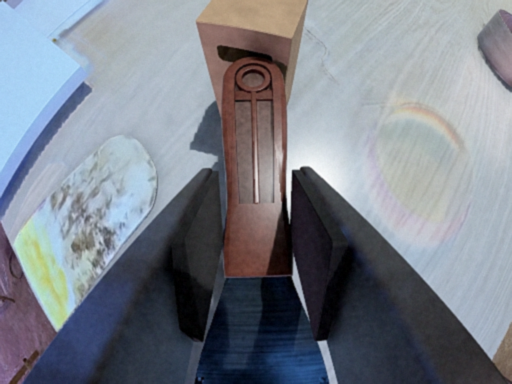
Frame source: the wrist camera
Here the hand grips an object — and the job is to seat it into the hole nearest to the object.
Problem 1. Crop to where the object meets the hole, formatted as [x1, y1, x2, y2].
[40, 40, 300, 300]
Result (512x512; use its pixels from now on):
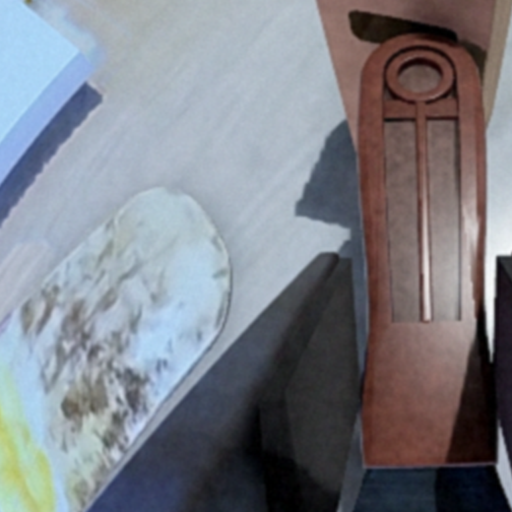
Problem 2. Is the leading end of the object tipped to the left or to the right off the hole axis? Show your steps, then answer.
Leading end at (418, 43)
50 mm back along its center line: (423, 222)
If it were straight, that would be at (343, 213)
The difference has a component of 75.0 px to the right
At about 4.73 px/mm, that's 75.0 / 4.73 = 15.9 mm
Its back end leans asin(15.9 / 50) = 19° that way, so its leading end points to the left
So: Left
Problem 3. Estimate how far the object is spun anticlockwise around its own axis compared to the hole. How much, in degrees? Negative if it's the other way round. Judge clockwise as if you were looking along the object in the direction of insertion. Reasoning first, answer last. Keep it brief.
Across its leading end, its midline runs from (394, 43) to (443, 42)
Matched to the hole, that would run from (394, 44) to (443, 42)
So it's rolled about 1° clockwise
So: -1
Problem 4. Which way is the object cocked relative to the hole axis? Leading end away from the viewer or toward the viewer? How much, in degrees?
Away, 7°
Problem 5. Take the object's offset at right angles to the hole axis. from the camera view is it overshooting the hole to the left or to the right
to the right
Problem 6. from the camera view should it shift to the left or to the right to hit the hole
to the left
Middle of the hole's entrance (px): (402, 34)
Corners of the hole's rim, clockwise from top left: (346, 8), (458, 31), (456, 61), (352, 39)
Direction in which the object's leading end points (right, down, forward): [-0.02, -0.97, 0.23]
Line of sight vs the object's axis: 47°
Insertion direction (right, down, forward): [0.31, -0.93, 0.22]
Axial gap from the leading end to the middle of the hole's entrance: 1.6 mm
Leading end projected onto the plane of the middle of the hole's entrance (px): (420, 38)
